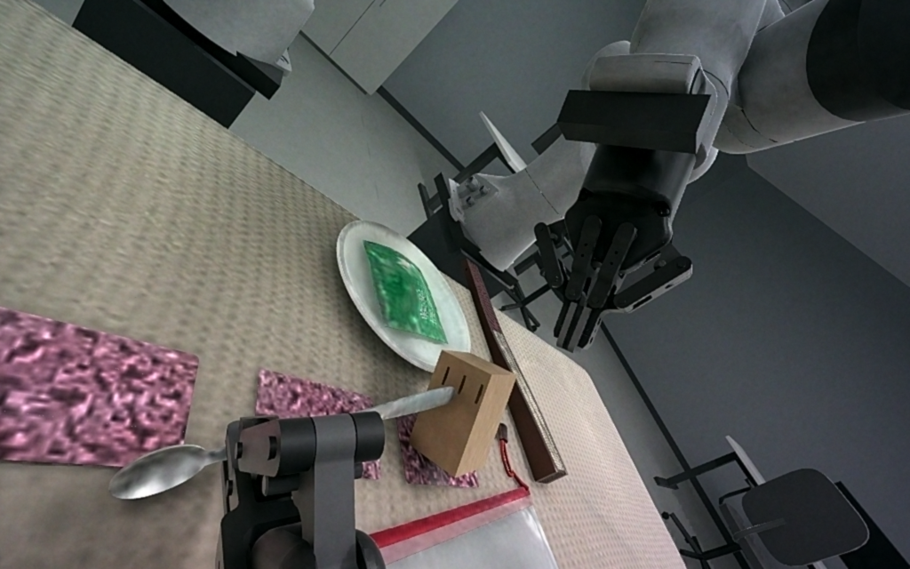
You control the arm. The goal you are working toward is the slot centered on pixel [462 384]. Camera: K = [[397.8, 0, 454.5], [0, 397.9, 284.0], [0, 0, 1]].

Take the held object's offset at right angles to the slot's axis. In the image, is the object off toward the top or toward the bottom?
Bottom
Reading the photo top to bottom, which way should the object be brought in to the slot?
Toward the top
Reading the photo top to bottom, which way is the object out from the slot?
Toward the bottom
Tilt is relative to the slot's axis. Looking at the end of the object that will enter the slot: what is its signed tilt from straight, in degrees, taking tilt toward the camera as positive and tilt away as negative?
8°
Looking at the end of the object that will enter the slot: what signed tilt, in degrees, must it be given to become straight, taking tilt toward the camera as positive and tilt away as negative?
-8°
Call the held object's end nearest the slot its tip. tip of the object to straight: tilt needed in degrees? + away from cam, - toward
+8°
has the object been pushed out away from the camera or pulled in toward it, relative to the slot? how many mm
pushed out away from the camera, 3 mm
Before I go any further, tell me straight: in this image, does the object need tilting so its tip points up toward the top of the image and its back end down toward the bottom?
No
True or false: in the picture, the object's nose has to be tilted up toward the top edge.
False
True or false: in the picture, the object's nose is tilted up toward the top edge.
True
